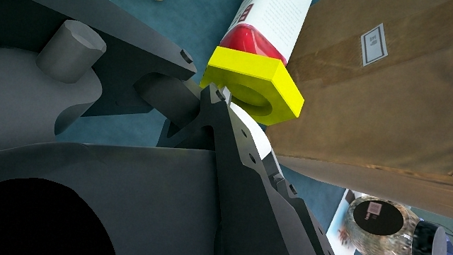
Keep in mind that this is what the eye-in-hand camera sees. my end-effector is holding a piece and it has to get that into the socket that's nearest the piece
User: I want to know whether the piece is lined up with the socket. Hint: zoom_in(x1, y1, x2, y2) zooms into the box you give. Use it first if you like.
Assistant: zoom_in(170, 0, 370, 200)
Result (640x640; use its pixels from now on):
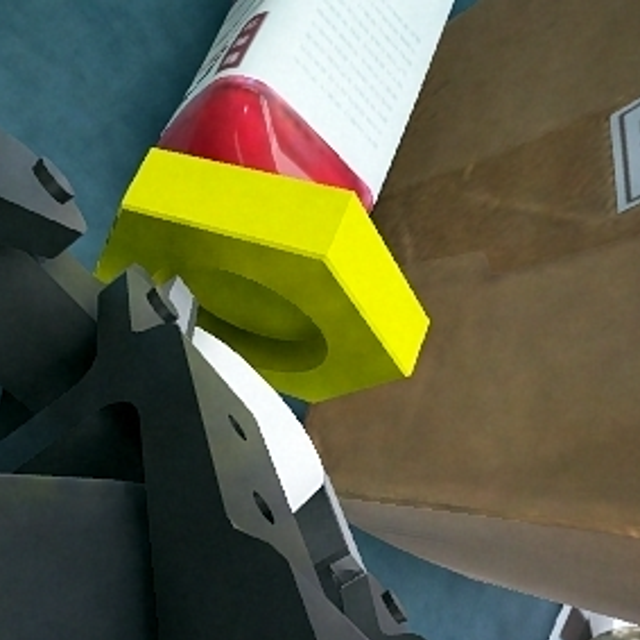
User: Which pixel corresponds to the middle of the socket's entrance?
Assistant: [235, 324]
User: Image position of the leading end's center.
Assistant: [241, 408]
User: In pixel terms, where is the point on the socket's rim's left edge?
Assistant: [149, 286]
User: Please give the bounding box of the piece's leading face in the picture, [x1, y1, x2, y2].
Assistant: [169, 322, 324, 488]
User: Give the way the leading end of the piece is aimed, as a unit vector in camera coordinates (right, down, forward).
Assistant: [0.73, -0.65, 0.20]
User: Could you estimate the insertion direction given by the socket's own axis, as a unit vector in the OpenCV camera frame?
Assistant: [0.41, -0.88, 0.25]
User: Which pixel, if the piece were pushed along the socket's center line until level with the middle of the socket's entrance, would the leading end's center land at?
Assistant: [280, 318]
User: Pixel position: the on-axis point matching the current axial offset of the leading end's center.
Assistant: [198, 406]
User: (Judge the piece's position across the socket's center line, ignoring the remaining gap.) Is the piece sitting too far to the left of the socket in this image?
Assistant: No
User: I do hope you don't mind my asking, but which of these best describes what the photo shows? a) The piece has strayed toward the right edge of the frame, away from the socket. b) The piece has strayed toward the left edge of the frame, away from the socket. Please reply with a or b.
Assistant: a
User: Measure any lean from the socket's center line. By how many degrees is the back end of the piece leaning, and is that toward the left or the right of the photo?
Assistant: 23°, toward the left.
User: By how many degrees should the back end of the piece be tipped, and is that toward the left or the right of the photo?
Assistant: 23°, toward the right.
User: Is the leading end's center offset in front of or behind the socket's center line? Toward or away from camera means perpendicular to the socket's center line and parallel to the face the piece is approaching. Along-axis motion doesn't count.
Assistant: In front
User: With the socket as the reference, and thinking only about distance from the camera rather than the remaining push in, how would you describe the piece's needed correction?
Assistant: Further from the camera
